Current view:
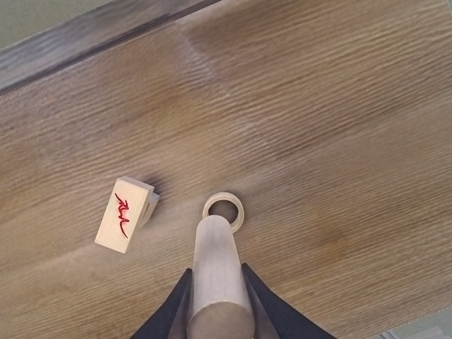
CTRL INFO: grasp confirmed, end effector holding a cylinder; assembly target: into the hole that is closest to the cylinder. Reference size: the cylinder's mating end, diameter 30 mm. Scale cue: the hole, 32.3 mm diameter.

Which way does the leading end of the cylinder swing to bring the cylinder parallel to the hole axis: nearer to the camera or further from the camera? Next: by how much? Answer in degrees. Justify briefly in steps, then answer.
If it were straight, the cylinder would be seen about 23° from end-on
It's seen about 27° from end-on
Its back end leans 27 - 23 = 4° further from the camera, so its leading end points nearer to the camera
=> 4 degrees further

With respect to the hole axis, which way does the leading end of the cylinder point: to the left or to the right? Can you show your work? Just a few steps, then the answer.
Leading end at [213, 231]
50 mm back along its center line: [216, 269]
If it were straight, that would be at [210, 263]
The difference has a component of 6.7 px to the right
At about 1.6 px/mm, that's 6.7 / 1.6 = 4.2 mm
Its back end leans asin(4.2 / 50) = 5° that way, so its leading end points to the left
=> Left

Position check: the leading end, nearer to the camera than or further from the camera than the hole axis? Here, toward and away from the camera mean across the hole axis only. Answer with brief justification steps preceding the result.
Leading end at [213, 231], hole at [223, 215]
Gap along the axis ≈ 30.2 mm
Pushed straight in, it lands at [215, 219]
Its miss has a component of 3.9 px further from the camera
Scale that way ≈ 0.96 px/mm
Offset = 3.9 / 0.96 = 4.1 mm
=> Further

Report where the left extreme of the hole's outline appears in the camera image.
[206, 214]

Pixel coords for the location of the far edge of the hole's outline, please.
[222, 231]

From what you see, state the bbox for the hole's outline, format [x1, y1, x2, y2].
[206, 199, 239, 231]

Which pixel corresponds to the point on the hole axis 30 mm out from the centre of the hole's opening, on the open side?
[223, 227]
